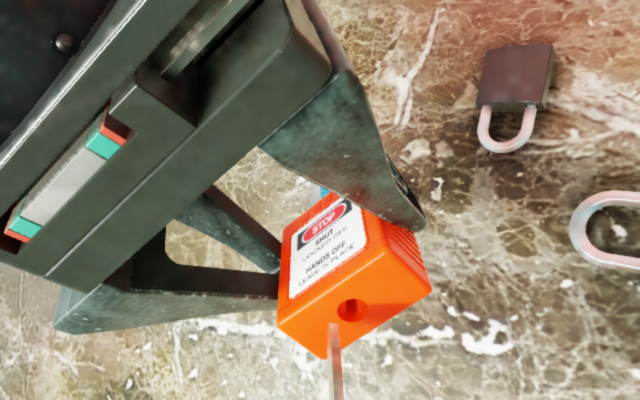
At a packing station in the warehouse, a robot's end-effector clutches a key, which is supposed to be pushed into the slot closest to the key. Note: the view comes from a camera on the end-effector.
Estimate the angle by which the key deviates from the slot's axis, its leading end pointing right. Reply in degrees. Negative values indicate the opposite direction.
0.2
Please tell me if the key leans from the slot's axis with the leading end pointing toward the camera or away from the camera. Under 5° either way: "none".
none
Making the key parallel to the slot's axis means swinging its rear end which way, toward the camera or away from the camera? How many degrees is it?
away, 4.0°
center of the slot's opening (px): (352, 310)
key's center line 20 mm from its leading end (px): (336, 391)
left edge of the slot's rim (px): (336, 312)
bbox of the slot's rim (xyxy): [337, 298, 368, 322]
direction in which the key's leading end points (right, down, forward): [-0.02, -0.46, 0.89]
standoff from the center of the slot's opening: 5.4 mm
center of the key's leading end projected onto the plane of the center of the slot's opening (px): (331, 311)
